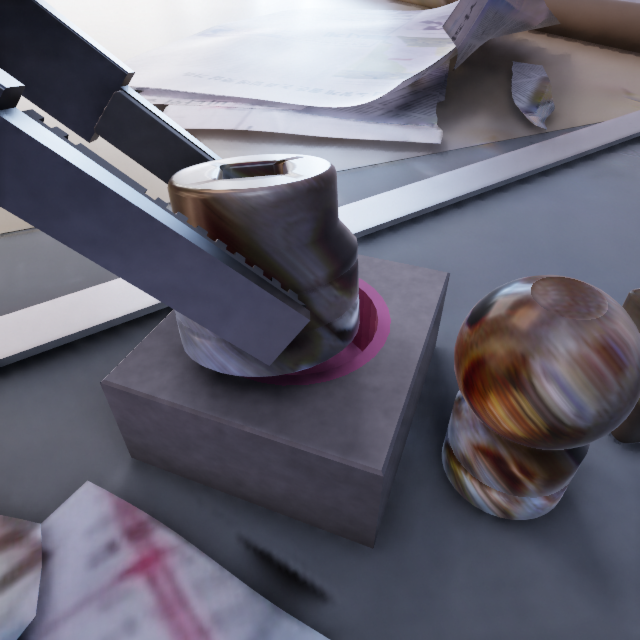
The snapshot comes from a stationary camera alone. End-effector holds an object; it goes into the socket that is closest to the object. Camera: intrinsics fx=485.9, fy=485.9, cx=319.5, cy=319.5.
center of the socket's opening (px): (295, 315)
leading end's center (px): (271, 327)
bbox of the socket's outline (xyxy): [212, 270, 377, 374]
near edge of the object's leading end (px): (271, 379)
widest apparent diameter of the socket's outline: 165 px
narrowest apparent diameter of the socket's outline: 104 px
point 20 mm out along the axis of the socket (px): (292, 252)
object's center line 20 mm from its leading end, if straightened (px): (265, 258)
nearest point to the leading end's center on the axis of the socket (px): (294, 299)
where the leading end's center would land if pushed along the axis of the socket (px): (273, 344)
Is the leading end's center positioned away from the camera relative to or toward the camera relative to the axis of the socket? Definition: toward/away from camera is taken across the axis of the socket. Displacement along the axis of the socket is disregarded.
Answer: toward
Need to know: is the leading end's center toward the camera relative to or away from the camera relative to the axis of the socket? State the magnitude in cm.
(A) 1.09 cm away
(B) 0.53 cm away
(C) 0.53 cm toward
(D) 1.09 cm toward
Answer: D
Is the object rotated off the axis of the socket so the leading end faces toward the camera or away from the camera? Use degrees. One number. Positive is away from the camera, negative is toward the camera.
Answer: -11
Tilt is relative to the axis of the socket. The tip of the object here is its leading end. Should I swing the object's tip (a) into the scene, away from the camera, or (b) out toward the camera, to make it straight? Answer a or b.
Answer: a
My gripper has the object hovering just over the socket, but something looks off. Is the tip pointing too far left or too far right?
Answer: Too far right.
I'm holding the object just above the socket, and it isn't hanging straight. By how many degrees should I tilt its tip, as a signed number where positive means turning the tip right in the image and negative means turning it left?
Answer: -2°
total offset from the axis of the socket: 1.26 cm
